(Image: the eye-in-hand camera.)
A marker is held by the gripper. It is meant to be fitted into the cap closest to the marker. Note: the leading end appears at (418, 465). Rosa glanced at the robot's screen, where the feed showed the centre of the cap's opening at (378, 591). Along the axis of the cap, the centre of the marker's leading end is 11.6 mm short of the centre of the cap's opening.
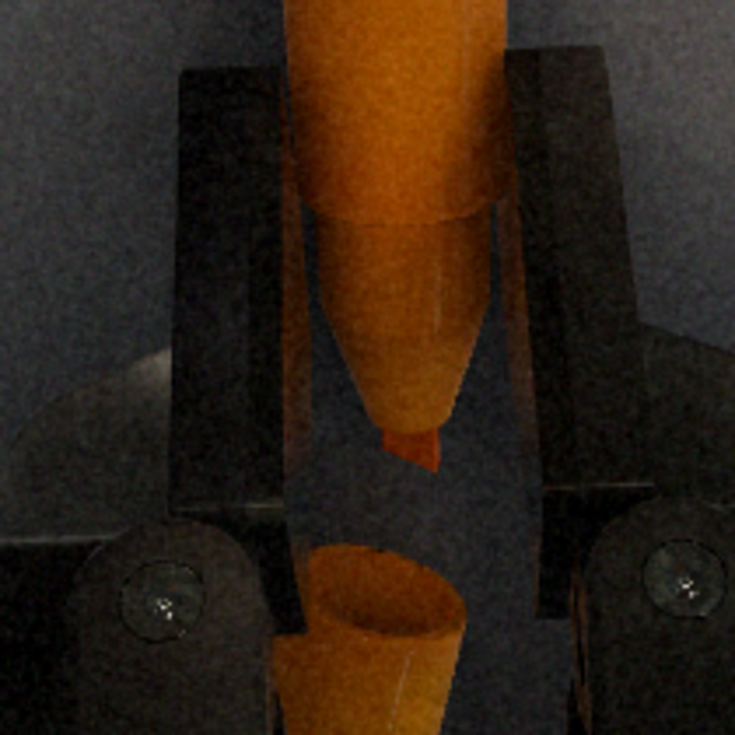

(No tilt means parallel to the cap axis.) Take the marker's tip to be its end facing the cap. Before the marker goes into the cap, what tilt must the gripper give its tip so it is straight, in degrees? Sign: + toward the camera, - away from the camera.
+8°
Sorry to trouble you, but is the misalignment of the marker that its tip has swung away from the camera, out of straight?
Yes
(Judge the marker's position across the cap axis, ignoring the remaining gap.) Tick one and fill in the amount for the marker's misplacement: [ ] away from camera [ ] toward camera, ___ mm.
Away from camera, 1.8 mm
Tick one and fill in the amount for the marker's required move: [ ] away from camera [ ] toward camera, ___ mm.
Toward camera, 1.8 mm
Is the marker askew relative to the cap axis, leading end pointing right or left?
right
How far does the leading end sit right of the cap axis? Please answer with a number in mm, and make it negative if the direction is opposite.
+0.4
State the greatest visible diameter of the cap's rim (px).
157 px
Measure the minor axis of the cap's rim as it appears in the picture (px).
77 px
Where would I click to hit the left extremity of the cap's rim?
(301, 569)
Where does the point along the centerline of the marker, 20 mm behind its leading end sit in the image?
(410, 254)
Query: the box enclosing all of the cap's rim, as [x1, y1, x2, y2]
[302, 549, 453, 635]
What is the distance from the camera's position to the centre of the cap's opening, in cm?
16.7 cm
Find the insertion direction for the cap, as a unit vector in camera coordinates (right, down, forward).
[-0.24, 0.92, 0.31]
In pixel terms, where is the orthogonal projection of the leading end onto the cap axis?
(411, 473)
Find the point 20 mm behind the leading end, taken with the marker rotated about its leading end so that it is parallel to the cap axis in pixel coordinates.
(478, 251)
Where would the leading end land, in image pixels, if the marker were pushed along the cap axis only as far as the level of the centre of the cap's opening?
(385, 582)
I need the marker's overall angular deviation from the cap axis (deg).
17 deg
